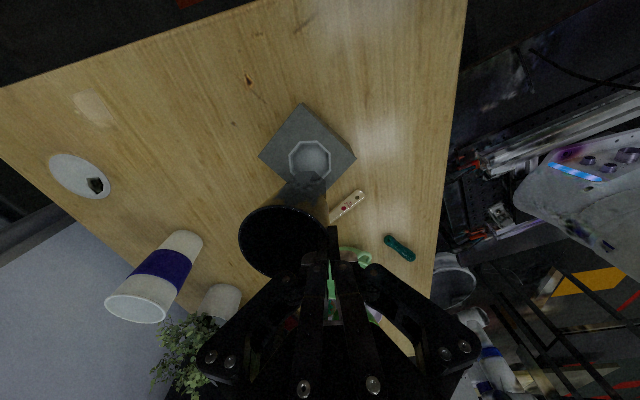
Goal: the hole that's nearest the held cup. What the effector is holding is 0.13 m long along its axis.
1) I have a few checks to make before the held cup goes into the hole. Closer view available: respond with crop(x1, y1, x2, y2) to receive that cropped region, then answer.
crop(230, 120, 390, 280)
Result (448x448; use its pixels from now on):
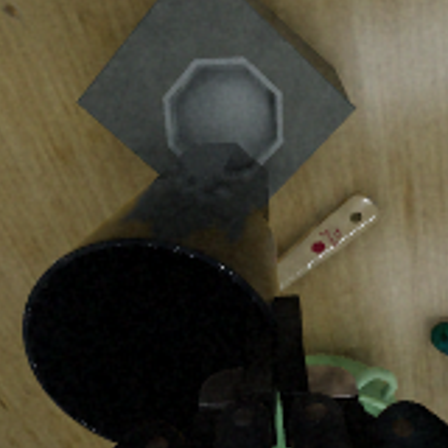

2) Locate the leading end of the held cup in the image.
[219, 190]

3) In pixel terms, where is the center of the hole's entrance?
[223, 119]

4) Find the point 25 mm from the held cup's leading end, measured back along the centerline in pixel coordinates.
[211, 210]

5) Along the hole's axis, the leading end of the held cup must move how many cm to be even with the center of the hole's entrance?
Unclear when looking along the axis: roughly 0.4 to 3.3 cm. A look from the side would help.

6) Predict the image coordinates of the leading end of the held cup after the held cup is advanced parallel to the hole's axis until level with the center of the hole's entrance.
[221, 186]

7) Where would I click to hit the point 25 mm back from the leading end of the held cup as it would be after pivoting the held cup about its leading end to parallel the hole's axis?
[214, 202]

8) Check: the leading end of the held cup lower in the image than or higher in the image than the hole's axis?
lower

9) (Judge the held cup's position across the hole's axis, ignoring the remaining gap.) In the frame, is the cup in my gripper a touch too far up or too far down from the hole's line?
down

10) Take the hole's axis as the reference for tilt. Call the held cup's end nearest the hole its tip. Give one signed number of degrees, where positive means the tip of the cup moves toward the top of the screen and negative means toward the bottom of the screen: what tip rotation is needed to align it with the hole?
-9

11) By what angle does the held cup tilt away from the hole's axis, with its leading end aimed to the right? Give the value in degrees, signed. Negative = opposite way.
4
